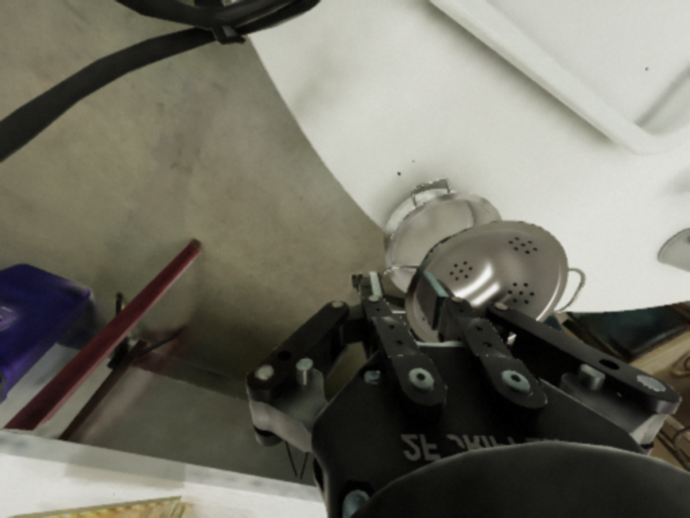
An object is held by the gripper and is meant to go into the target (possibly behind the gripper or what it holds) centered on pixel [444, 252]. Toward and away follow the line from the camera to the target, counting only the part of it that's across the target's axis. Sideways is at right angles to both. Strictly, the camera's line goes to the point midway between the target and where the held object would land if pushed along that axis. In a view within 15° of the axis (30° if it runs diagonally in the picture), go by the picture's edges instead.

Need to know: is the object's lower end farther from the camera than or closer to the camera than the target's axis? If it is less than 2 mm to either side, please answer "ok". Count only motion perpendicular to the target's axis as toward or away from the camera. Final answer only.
Farther
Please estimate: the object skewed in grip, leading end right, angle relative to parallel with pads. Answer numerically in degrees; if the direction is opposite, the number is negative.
-2.4
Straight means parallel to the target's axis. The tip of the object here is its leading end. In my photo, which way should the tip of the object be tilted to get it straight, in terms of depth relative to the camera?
Toward the camera
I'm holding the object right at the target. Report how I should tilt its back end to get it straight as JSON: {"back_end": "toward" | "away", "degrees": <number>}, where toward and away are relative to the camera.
{"back_end": "away", "degrees": 5.8}
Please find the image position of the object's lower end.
(457, 266)
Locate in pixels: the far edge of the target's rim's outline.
(470, 281)
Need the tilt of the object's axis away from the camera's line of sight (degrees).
37.4
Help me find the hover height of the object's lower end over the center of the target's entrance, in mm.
18.4
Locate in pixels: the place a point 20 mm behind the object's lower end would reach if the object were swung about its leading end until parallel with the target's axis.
(470, 281)
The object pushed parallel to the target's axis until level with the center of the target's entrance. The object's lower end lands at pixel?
(446, 255)
